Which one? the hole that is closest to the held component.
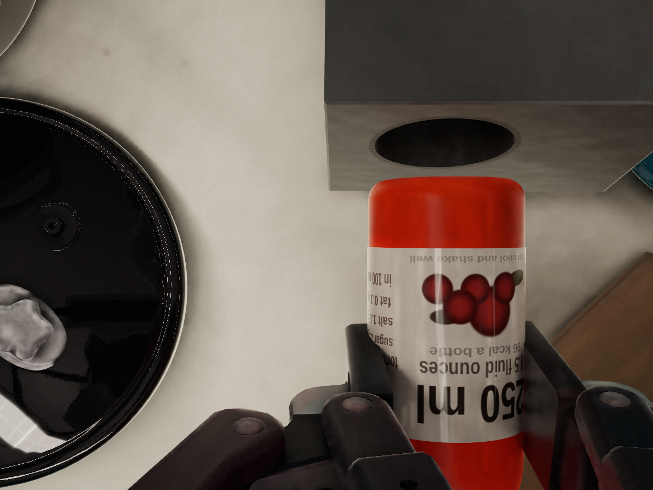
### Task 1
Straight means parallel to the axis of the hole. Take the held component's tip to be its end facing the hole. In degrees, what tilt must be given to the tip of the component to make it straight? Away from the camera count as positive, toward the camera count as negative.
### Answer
+13°

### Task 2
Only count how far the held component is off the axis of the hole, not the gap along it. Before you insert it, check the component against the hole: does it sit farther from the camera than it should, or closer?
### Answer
Closer

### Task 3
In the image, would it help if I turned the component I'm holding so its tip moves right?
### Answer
No
